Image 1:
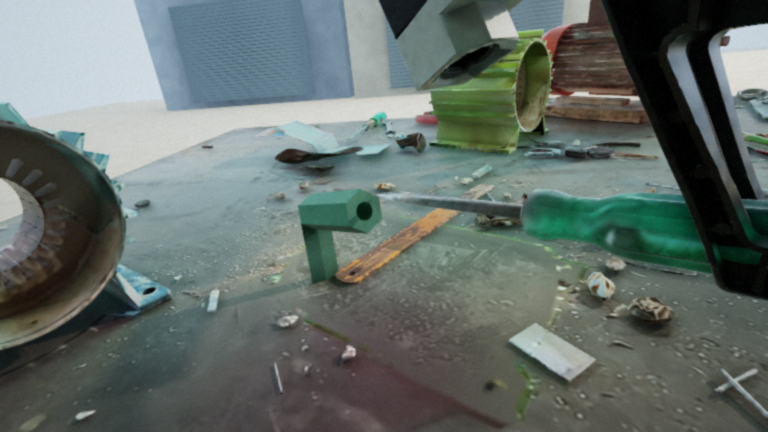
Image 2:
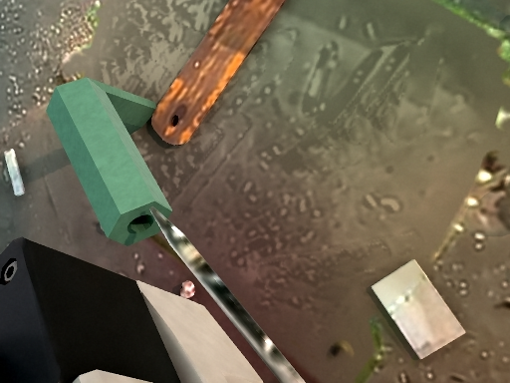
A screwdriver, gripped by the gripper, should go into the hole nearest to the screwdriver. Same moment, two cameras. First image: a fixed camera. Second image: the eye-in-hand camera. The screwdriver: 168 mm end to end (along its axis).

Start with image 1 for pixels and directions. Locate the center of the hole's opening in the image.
(364,211)
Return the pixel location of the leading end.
(378,194)
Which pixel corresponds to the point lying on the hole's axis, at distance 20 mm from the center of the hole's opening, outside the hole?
(387,210)
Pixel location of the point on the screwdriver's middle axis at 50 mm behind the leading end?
(458,204)
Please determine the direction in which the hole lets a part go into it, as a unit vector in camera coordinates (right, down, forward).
[-0.56, 0.00, 0.83]
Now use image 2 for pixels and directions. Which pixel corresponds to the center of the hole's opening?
(140,224)
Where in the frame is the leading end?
(151,208)
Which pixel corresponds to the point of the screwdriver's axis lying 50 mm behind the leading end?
(251,331)
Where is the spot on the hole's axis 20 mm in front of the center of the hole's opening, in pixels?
(166,272)
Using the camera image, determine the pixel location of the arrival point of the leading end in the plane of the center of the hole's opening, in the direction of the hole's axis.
(148,202)
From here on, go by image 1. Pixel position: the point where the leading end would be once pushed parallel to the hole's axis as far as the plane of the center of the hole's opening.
(376,194)
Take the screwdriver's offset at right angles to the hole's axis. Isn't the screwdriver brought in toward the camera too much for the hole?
No
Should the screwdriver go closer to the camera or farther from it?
Closer
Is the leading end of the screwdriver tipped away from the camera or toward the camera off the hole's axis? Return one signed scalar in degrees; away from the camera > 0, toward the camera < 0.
-8.0
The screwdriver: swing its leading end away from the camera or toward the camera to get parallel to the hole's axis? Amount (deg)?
away, 8.0°
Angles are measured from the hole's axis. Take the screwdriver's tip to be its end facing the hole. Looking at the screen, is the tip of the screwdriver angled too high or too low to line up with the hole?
Too high
